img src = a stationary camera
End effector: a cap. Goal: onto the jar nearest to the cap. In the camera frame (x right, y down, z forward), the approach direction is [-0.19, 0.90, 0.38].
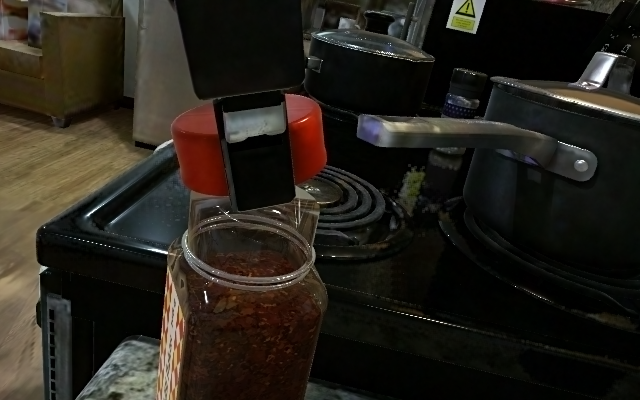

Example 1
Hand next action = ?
Tilt the cap's upper end 16° right and 3° away from the camera, pivoting on its lower end. Shift the cap 3 mm right and 3 mm toward the camera. Then slide it straight on.

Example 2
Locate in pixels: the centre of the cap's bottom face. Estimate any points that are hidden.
(254, 166)

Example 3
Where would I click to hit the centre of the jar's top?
(256, 198)

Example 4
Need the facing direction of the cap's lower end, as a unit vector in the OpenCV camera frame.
[0.09, 0.89, 0.44]
